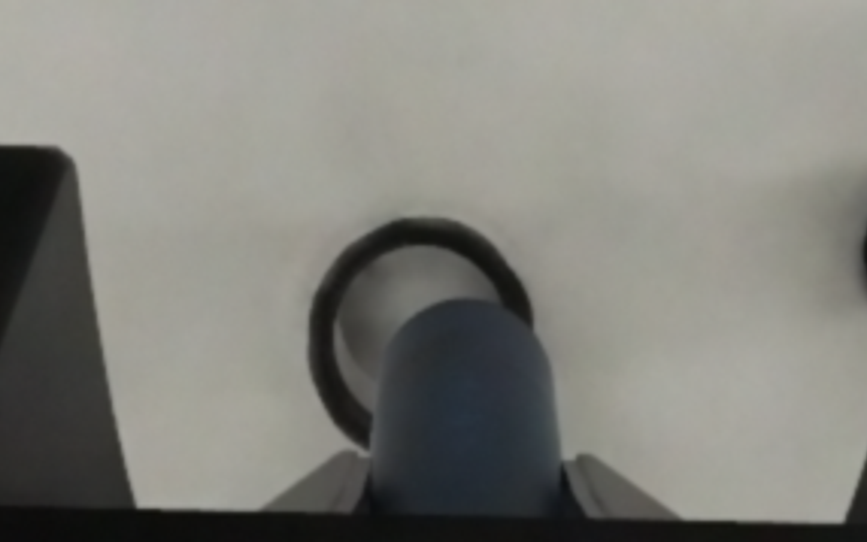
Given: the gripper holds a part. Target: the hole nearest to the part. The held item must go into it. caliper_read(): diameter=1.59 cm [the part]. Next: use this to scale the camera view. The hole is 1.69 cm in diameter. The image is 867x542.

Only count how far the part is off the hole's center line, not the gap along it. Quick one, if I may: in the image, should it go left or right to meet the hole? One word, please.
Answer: left
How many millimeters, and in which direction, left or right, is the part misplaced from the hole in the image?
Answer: 4 mm, right
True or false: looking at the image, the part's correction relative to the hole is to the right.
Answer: False
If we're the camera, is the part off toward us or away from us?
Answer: toward us
